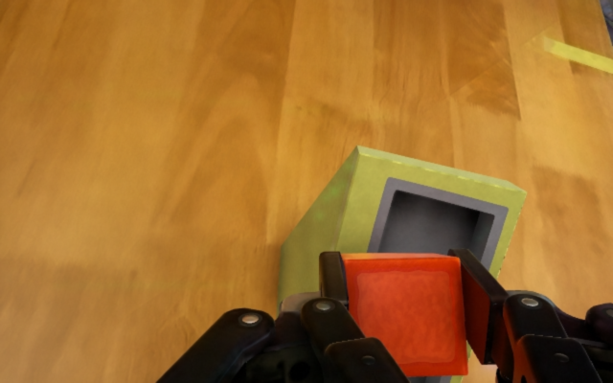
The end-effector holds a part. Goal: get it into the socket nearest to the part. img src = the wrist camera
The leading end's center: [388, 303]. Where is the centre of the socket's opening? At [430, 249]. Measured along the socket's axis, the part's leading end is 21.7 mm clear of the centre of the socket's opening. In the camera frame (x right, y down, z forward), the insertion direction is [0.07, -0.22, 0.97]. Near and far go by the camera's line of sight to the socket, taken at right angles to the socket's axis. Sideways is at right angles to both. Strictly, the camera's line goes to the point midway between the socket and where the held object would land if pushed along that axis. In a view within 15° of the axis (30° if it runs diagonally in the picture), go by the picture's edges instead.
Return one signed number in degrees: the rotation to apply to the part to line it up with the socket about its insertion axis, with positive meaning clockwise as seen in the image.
15
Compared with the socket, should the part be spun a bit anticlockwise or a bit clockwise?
clockwise
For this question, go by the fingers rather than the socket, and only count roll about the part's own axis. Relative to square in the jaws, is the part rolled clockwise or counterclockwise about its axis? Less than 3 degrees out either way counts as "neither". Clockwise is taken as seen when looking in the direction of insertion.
neither
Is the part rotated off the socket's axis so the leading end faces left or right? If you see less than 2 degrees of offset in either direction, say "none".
left
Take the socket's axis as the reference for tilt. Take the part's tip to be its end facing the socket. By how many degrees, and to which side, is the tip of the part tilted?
11° to the left
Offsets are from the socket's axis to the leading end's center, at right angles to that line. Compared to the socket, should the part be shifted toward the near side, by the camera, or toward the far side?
Toward the near side, 5.9 mm.
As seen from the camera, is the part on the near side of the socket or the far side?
far
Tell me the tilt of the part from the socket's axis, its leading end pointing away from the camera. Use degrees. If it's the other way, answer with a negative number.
15
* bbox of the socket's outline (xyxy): [368, 189, 496, 307]
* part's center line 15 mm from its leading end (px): [396, 309]
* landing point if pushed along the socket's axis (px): [383, 280]
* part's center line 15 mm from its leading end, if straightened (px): [392, 323]
